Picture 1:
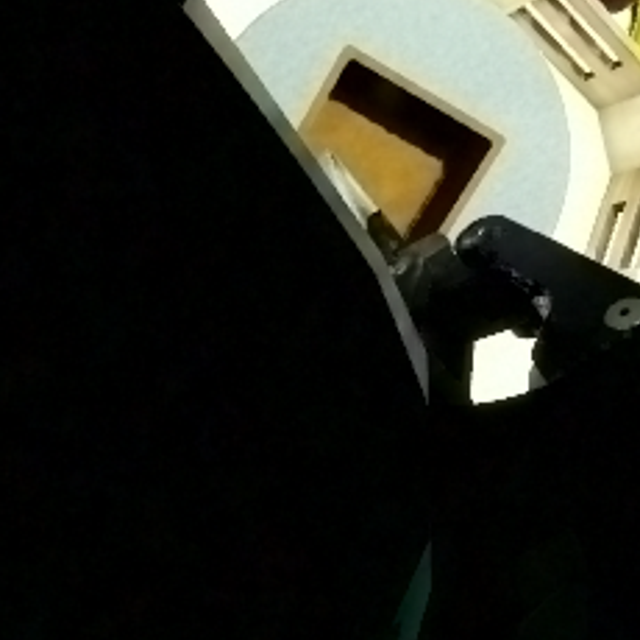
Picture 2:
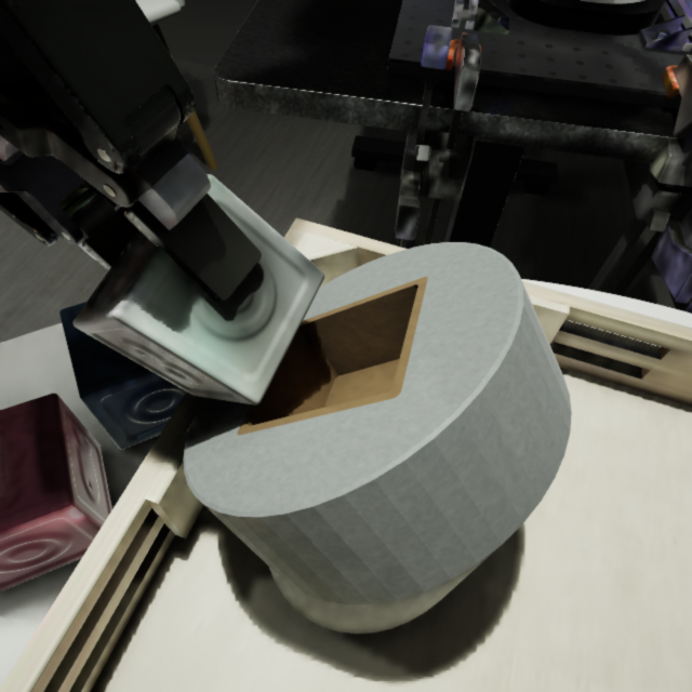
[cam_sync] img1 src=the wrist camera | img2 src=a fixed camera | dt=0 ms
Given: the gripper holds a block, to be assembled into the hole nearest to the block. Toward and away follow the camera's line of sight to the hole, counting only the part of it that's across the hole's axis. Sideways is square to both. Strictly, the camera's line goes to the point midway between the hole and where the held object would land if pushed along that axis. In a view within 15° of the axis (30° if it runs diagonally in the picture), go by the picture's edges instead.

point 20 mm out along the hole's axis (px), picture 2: (305, 308)
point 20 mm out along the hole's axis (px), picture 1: (386, 184)
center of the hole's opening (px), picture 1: (380, 171)
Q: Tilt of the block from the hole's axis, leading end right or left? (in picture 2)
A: right
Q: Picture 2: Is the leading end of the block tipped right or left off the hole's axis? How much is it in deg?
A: right, 15°
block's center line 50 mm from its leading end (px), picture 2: (144, 259)
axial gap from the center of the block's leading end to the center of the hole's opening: 10.6 mm
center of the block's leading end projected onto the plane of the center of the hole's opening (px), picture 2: (273, 359)
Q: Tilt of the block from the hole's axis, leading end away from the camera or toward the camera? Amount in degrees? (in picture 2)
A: away, 5°
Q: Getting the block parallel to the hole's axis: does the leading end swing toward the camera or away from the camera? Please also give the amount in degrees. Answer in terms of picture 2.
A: toward, 5°
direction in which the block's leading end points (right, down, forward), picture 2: [0.67, 0.53, 0.53]
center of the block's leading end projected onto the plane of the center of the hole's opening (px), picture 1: (310, 240)
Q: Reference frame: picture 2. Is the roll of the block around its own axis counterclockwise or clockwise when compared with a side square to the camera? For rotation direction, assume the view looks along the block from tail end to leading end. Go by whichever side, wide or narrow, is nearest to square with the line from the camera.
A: counterclockwise
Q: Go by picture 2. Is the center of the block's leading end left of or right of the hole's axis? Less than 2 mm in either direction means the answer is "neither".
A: left
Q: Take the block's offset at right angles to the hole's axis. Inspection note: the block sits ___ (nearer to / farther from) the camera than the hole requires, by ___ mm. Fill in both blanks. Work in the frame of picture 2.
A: Farther from, 27.5 mm
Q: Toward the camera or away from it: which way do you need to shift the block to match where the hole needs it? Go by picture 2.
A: Toward
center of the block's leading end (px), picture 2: (258, 339)
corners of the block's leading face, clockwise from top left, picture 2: (256, 289), (328, 274), (260, 407), (195, 397)
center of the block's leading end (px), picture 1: (310, 249)
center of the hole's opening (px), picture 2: (336, 352)
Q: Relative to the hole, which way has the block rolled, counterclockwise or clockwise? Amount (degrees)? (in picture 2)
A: clockwise, 24°
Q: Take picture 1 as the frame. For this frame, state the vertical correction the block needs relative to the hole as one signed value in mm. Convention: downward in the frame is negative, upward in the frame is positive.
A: +24.2 mm
